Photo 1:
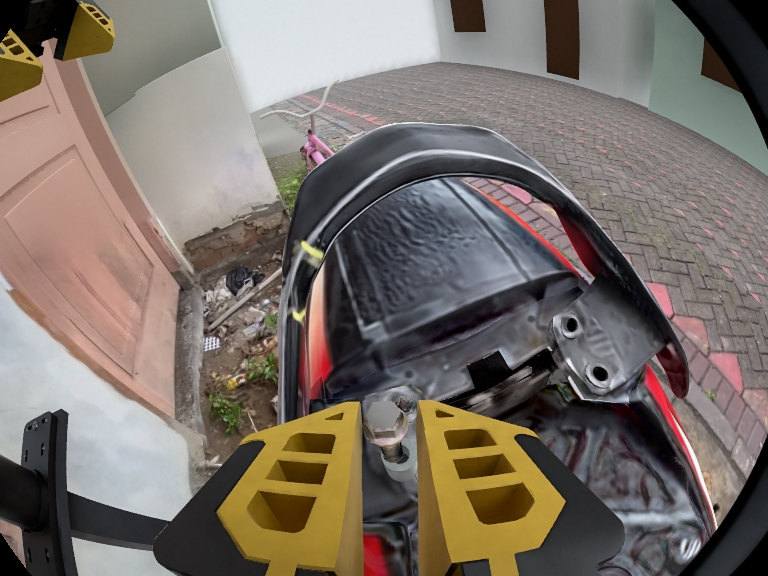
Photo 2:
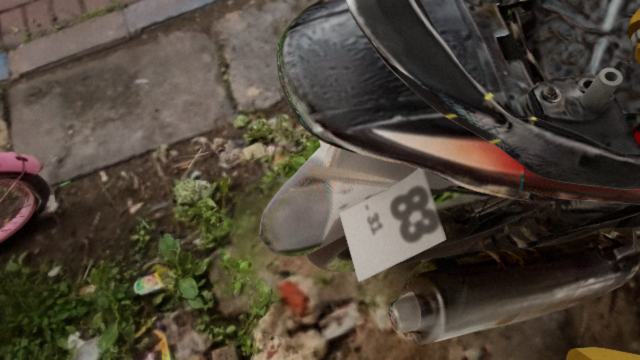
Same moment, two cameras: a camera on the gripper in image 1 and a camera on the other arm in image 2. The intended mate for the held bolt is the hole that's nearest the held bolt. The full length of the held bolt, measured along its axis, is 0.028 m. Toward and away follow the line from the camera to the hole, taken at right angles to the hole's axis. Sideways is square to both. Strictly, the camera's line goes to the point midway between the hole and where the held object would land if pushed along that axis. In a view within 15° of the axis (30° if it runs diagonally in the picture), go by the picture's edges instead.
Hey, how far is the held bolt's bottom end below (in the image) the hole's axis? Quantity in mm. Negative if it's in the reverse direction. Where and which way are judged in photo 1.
4.9
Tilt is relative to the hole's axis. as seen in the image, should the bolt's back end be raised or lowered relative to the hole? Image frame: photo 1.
it should be lowered.
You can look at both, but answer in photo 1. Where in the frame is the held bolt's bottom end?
(393, 455)
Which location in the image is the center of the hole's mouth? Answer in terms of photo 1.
(399, 453)
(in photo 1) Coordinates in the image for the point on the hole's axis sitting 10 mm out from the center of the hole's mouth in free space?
(398, 448)
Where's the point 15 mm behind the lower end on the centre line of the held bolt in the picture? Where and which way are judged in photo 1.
(388, 435)
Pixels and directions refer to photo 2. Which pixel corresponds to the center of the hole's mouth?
(611, 76)
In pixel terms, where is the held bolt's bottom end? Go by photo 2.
(634, 59)
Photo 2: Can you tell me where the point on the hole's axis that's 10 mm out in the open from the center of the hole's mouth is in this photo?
(618, 67)
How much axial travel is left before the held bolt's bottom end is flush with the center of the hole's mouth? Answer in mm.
20.4 mm
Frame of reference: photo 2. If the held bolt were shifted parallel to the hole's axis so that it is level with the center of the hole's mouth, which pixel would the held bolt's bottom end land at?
(618, 78)
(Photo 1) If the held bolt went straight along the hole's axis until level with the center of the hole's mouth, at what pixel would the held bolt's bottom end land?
(396, 465)
